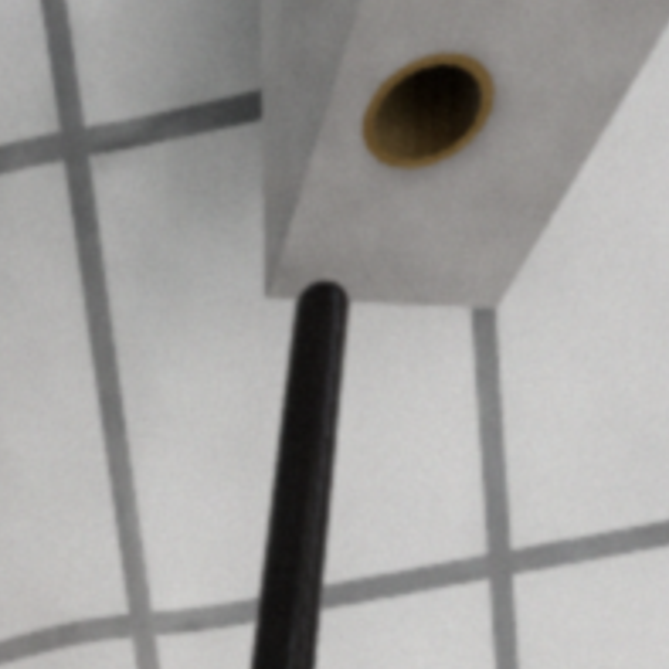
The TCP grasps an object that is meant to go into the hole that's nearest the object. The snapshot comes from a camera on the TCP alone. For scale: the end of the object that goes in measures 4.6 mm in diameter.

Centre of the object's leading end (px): (323, 294)
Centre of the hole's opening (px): (427, 114)
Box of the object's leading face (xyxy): [295, 273, 350, 314]
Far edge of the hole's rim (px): (425, 158)
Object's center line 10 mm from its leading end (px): (309, 424)
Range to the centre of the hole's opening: 10.0 cm
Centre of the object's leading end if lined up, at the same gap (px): (428, 197)
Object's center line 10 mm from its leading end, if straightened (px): (325, 424)
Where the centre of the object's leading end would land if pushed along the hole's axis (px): (322, 220)

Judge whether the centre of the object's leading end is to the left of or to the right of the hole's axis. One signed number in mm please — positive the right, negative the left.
-7

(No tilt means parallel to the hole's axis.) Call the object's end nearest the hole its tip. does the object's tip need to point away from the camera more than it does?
no

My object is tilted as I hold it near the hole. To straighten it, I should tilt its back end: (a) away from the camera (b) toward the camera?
a

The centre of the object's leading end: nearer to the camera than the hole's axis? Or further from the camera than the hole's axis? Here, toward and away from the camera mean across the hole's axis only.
Further

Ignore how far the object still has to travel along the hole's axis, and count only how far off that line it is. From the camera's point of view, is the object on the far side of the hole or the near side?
The far side
